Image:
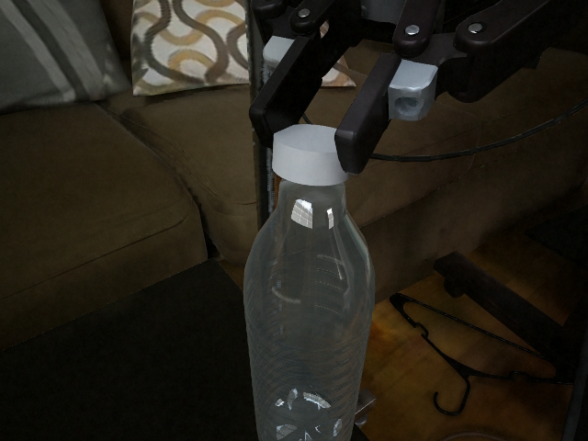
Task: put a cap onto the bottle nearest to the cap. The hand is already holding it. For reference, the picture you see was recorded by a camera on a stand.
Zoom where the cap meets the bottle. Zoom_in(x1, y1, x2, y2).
zoom_in(250, 90, 370, 210)
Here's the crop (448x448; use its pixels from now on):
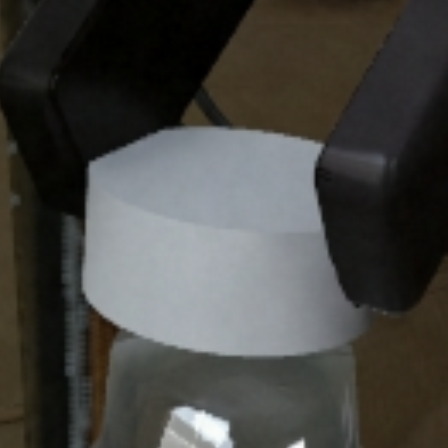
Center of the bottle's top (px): [232, 352]
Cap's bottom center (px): [230, 291]
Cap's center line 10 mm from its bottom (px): [240, 195]
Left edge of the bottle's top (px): [109, 348]
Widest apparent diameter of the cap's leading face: 297 px
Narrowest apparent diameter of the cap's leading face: 116 px
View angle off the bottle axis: 59.1 degrees
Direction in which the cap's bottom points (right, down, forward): [-0.08, 0.86, 0.51]
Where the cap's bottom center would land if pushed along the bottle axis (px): [228, 353]
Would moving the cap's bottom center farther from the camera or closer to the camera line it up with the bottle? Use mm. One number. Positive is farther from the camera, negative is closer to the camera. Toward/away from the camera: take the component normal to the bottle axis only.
0.2
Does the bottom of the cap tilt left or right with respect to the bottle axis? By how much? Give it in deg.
Left, 3.7 degrees
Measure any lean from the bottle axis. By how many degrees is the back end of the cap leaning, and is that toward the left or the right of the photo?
3.7°, toward the right.
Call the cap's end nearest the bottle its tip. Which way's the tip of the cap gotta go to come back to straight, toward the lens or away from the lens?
Away
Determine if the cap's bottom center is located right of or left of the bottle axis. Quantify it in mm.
Left, 0.4 mm
